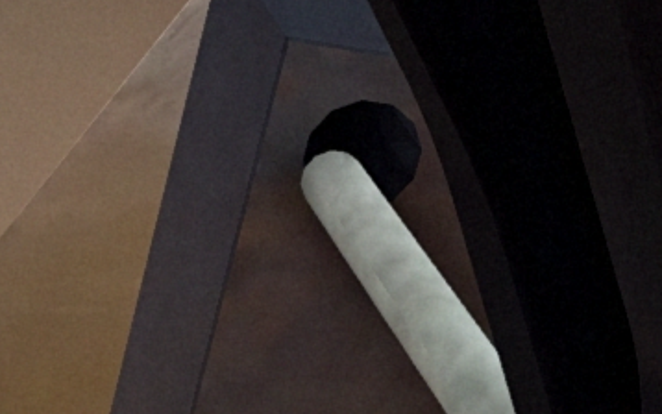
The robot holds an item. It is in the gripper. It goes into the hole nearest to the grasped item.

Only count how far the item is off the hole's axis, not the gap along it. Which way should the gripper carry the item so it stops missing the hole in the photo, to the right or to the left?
It should carry it to the right.
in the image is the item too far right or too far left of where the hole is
too far left
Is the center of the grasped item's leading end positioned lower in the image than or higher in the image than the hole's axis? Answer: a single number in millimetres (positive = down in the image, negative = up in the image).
0.8
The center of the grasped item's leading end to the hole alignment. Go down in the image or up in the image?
up
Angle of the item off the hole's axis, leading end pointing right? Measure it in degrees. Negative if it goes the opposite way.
-1
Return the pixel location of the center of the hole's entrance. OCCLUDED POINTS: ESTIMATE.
(362, 156)
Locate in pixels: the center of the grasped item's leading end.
(331, 179)
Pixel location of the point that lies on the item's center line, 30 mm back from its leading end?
(455, 358)
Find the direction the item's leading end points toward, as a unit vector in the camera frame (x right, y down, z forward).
[-0.43, -0.39, 0.81]
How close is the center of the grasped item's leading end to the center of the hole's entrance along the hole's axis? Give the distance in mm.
1.3 mm
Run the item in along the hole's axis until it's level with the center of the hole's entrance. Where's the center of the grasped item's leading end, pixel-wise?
(327, 172)
